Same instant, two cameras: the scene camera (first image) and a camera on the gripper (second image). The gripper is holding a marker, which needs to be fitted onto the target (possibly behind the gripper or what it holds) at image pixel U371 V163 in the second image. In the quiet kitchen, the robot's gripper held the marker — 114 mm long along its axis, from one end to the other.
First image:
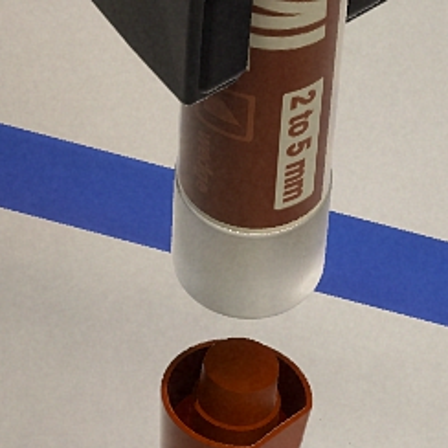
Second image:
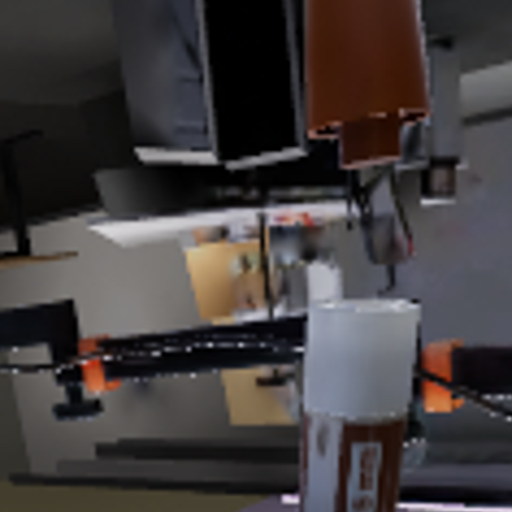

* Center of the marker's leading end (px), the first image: (247, 258)
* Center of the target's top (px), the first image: (241, 364)
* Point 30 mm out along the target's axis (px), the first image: (270, 185)
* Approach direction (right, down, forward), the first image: [-0.14, 0.65, 0.74]
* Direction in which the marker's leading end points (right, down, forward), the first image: [-0.07, 0.53, 0.84]
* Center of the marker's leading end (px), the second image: (364, 303)
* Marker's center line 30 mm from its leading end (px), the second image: (349, 483)
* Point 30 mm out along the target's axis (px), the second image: (384, 364)
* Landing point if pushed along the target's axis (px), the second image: (354, 166)
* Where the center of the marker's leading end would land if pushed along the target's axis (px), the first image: (229, 376)

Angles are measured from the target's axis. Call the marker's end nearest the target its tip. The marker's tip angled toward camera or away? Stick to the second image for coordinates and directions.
toward

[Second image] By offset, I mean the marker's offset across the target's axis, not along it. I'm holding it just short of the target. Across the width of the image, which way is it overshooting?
To the left.

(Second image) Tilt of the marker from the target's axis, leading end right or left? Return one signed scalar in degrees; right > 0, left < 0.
9

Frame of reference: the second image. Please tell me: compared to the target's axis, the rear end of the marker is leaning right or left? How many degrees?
Left, 9°

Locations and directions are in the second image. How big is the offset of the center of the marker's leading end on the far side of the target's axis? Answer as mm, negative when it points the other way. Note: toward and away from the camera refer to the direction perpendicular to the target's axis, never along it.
0.3

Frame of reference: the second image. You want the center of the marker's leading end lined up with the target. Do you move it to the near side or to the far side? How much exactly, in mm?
Near side, 0.3 mm
